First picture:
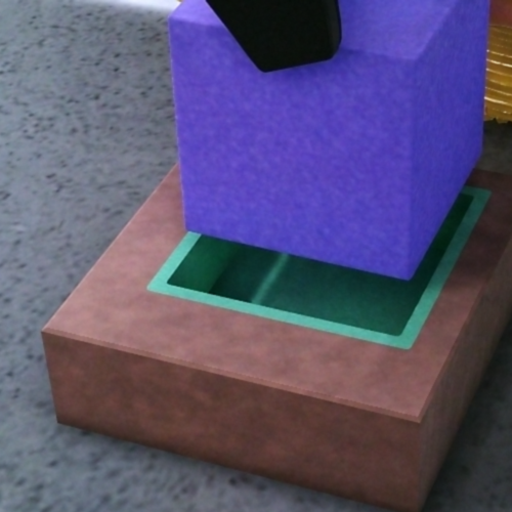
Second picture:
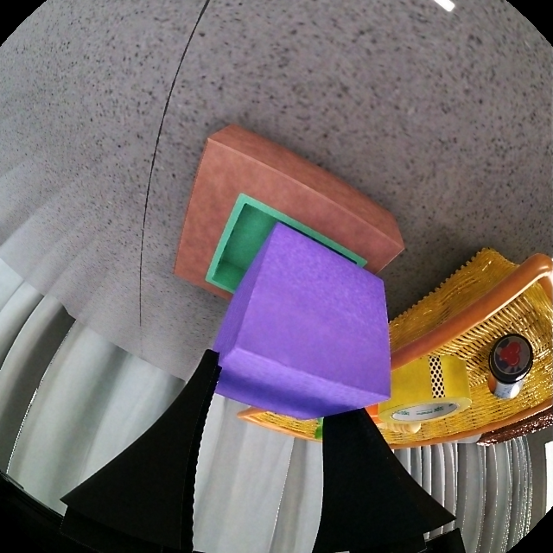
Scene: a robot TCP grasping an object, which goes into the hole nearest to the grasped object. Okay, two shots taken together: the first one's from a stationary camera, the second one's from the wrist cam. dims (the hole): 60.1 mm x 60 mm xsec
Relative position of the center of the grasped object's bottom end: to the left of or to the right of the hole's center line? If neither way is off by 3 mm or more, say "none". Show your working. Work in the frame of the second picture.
Leading end at (303, 286), hole at (276, 271)
Gap along the axis ≈ 3.6 mm
Pushed straight in, it lands at (303, 281)
Its miss has a component of 28.9 px to the right
Scale that way ≈ 1.89 px/mm
Offset = 28.9 / 1.89 = 15.3 mm
=> Right

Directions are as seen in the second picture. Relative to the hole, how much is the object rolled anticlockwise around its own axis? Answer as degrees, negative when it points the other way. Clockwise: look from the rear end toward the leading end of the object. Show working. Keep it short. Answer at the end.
Across its leading end, its midline runs from (252, 262) to (347, 308)
Matched to the hole, that would run from (251, 262) to (347, 308)
So it's rolled about 0°
=> 0

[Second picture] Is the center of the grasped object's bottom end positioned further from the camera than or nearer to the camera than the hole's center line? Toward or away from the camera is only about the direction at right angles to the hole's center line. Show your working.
The second picture: leading end at (303, 286), hole at (276, 271)
The first picture: leading end at (337, 191), hole at (325, 238)
Let g be the gap along the axis, d the offset away from the second picture's camera, and s the offset to the right in the second picture
s ≈ 15.3 mm
In the second picture it looks 3.7 mm out along the axis: 0.72 g + 0.69 d - 0.06 s = 3.7
In the first picture it looks 3.7 mm across the axis (right is positive): 1.0 d + 0.05 s = 3.7
Solving: g = 3.6 mm, d = 2.9 mm
=> Further

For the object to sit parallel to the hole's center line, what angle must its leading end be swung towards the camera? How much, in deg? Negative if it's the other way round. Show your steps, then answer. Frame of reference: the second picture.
If it were straight, the object would be seen about 48° from end-on
It's seen about 48° from end-on
Its rear end leans 48 - 48 = 0°
=> 0

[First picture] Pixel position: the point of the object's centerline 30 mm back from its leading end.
(336, 89)

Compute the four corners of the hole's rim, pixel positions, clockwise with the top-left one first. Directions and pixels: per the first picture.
(261, 154), (475, 195), (399, 337), (164, 284)

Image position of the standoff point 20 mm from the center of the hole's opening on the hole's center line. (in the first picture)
(323, 171)

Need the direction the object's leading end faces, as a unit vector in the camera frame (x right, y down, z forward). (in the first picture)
[0.03, 0.77, 0.63]

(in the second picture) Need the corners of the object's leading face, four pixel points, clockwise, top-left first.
(277, 220), (383, 279), (319, 329), (234, 292)

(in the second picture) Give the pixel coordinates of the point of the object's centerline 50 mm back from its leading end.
(286, 376)

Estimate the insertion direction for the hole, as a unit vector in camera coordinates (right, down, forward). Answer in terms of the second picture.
[0.20, -0.70, 0.68]

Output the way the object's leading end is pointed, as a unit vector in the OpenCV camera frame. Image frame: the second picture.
[0.19, -0.71, 0.68]

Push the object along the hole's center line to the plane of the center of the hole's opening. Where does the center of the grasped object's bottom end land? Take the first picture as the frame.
(338, 203)

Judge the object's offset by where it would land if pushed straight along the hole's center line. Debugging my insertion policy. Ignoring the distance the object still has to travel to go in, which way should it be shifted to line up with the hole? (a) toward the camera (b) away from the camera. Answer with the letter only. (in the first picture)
a

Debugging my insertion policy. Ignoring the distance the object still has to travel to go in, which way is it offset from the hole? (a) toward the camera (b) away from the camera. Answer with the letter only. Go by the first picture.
b
